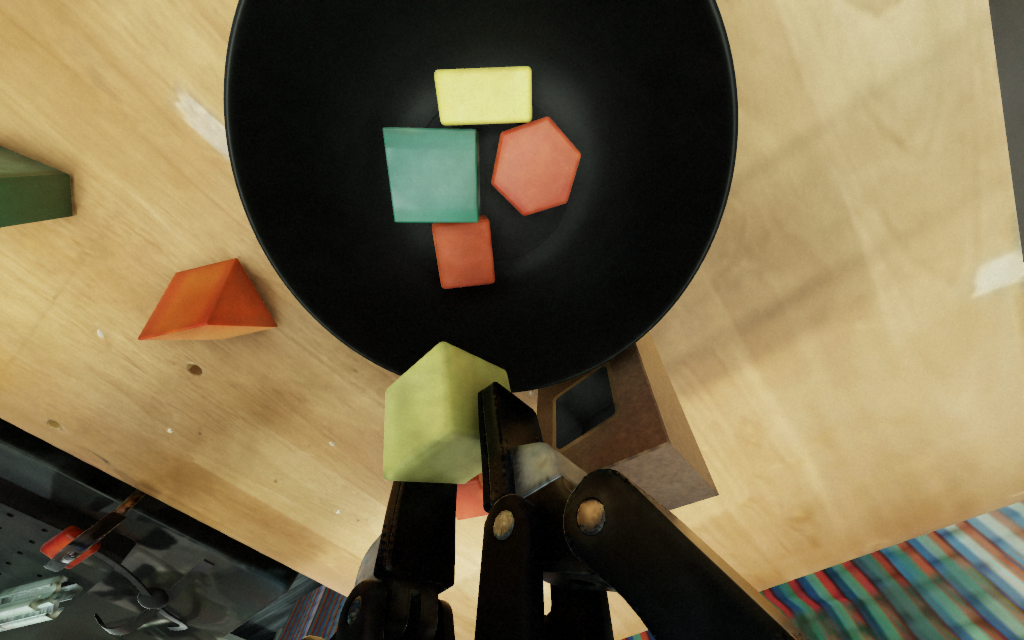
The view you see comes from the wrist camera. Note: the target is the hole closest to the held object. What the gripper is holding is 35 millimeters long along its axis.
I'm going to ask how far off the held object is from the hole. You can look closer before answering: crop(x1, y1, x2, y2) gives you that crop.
crop(260, 150, 750, 640)
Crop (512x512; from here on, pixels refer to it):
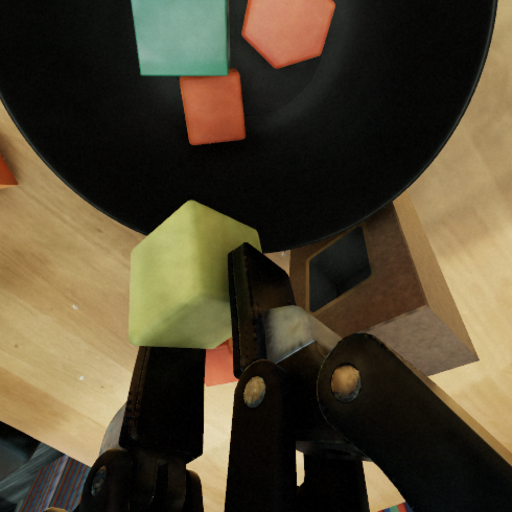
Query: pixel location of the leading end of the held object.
(236, 287)
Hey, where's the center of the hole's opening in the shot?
(337, 266)
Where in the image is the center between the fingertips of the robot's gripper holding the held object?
(215, 291)
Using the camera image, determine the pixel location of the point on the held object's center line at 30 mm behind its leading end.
(169, 270)
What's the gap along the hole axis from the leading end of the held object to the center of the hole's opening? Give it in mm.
35.3 mm
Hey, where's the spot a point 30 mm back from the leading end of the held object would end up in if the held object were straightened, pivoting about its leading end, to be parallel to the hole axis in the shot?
(172, 235)
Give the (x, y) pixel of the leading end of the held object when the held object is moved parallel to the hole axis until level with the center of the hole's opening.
(300, 339)
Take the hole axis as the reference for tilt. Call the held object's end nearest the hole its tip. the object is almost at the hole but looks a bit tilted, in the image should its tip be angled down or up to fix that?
its tip should be angled down.
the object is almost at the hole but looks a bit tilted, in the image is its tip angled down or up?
its tip is angled up.
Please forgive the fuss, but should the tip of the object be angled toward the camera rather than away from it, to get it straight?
Yes
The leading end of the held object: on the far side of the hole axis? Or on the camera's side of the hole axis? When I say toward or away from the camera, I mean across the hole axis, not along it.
Camera's side
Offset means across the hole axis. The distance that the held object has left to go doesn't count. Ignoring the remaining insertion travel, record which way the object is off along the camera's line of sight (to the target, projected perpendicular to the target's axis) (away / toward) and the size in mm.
Toward, 10.2 mm
